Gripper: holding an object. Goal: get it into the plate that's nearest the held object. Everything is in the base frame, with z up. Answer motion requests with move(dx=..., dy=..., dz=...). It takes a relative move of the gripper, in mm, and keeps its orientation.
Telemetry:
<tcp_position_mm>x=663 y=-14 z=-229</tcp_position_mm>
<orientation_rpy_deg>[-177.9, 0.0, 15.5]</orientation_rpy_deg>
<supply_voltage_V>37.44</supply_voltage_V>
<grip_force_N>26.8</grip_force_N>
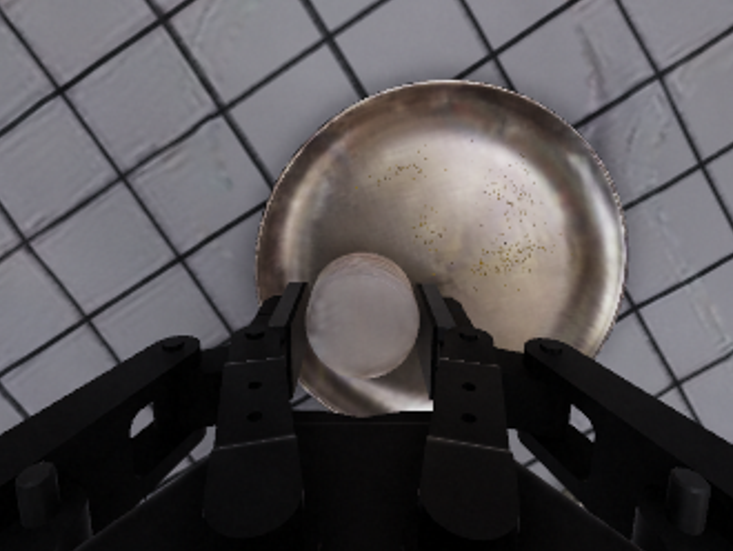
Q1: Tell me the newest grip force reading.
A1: 26.8 N
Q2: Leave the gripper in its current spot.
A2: move(dx=0, dy=0, dz=0)
